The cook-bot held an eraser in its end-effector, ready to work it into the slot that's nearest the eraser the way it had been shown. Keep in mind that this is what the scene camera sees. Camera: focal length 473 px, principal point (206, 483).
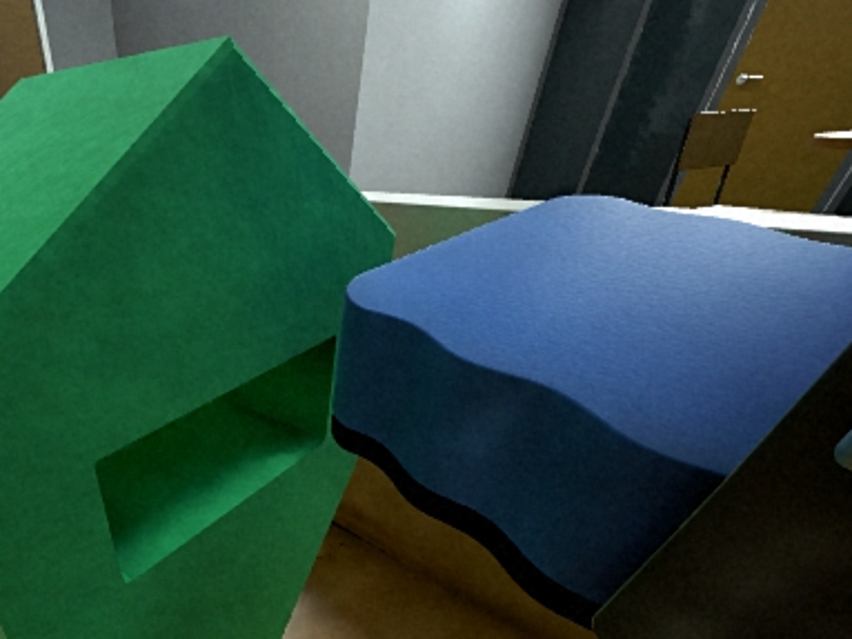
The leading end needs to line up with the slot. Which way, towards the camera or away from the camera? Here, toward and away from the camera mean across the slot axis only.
towards
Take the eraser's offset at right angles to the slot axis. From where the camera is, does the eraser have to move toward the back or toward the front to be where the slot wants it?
front
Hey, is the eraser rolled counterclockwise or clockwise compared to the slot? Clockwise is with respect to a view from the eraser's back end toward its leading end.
counterclockwise
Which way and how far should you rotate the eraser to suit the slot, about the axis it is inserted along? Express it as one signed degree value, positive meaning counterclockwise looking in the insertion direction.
-6°
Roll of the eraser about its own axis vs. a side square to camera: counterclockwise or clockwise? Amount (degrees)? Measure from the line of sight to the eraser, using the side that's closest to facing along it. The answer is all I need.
29 degrees counterclockwise
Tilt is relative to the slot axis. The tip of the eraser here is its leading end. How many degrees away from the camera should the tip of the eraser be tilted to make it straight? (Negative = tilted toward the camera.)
-9°
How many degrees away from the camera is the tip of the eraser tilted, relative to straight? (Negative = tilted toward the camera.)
9°
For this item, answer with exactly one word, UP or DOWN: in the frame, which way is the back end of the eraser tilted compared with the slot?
DOWN
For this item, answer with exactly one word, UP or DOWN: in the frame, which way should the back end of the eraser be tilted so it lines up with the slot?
UP
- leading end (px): (439, 307)
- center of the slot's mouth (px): (240, 449)
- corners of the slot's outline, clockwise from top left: (92, 462), (337, 333), (325, 441), (124, 587)
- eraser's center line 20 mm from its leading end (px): (565, 360)
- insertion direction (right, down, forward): [-0.70, -0.40, 0.59]
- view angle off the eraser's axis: 60 degrees
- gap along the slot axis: 0.017 m
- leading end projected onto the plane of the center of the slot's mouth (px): (346, 289)
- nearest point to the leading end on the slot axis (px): (322, 488)
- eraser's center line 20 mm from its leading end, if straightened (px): (588, 334)
